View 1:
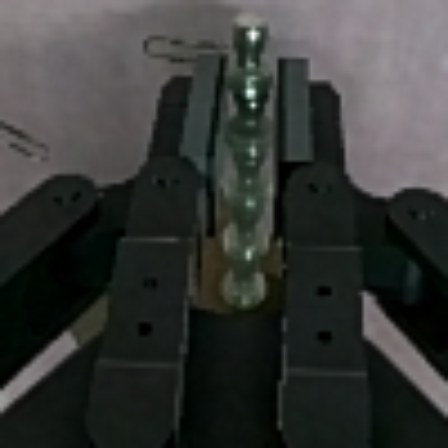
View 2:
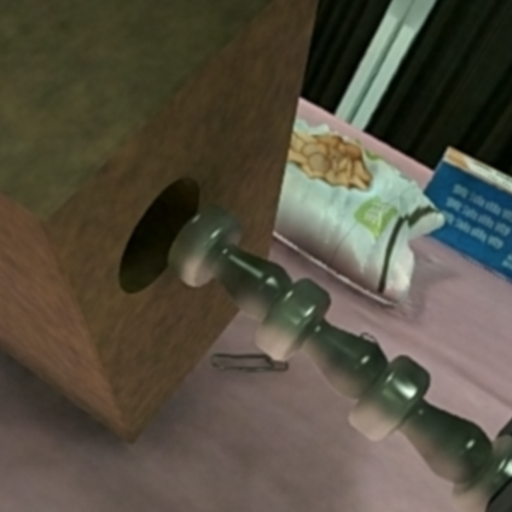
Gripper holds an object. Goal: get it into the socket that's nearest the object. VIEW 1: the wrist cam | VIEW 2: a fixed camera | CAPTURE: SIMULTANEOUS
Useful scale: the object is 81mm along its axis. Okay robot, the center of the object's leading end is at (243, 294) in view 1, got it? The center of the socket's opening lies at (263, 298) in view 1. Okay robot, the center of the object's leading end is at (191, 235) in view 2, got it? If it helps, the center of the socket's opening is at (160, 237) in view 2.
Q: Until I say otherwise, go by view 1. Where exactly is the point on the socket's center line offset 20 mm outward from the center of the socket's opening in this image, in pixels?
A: (264, 247)
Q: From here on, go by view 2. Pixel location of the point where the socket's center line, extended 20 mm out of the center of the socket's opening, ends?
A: (284, 315)
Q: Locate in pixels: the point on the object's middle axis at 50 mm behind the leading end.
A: (492, 466)
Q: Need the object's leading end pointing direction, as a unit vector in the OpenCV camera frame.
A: [-0.76, -0.62, 0.19]
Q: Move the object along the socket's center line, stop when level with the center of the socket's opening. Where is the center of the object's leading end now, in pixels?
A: (181, 229)
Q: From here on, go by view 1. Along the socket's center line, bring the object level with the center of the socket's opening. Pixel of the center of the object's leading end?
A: (243, 298)
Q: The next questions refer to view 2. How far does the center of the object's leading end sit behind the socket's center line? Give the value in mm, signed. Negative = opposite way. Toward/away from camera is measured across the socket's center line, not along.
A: 4.8
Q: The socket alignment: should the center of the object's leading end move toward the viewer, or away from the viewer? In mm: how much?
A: Toward, 4.8 mm
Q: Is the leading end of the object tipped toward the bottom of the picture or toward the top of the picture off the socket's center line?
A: Up
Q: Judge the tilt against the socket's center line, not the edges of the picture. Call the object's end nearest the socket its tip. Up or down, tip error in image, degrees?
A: Up 5°
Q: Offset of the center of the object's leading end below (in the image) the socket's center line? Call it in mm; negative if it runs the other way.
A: -2.4
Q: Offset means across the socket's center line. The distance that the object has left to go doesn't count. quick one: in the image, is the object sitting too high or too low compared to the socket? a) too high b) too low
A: a
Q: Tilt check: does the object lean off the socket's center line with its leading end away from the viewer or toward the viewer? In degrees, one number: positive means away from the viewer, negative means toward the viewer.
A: -2
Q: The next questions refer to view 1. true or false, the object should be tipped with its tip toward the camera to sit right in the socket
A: false
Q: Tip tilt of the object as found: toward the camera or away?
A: As found, the tip is tilted 6° toward the camera.
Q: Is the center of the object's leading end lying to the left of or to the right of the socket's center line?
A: Left
